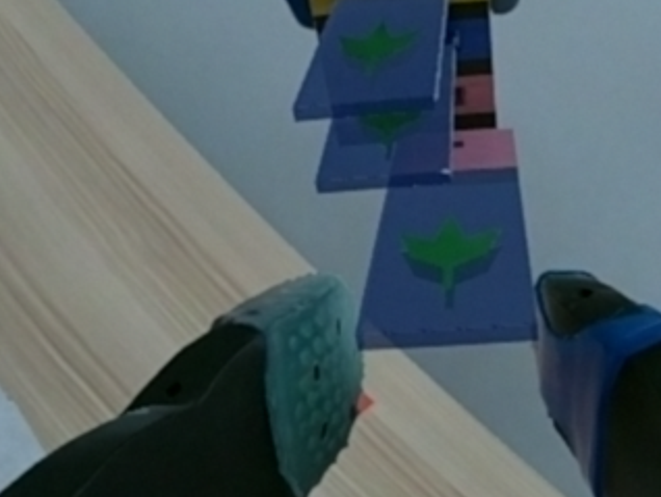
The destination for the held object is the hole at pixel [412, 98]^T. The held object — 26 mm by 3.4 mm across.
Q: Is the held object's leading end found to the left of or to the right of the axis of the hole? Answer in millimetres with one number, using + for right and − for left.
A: 11.5
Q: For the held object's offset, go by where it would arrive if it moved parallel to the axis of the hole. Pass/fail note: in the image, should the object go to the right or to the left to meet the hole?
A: To the left
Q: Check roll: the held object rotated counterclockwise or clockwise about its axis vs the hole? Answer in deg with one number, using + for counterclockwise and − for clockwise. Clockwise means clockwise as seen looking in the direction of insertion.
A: 0
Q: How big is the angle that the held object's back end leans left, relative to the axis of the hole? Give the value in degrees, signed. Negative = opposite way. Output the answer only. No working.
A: 1
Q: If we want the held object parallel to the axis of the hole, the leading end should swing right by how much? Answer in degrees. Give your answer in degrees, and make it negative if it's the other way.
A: -1
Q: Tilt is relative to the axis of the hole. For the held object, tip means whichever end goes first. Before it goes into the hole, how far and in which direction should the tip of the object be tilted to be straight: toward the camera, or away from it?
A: 11° toward the camera
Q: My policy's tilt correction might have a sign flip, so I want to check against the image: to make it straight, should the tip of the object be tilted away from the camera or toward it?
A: The tip should be tilted toward the camera.
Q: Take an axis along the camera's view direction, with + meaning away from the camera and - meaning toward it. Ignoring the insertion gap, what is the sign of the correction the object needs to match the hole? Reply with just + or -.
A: +
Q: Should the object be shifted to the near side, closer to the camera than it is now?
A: No
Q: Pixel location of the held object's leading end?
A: [456, 137]
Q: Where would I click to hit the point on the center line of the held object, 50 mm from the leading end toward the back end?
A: [450, 247]
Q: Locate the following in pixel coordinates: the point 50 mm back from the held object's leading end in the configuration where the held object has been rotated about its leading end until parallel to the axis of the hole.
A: [450, 292]
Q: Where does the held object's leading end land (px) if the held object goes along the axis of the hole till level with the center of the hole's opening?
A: [459, 76]
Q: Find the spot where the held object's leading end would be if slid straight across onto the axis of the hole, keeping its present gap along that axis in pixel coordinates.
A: [403, 162]
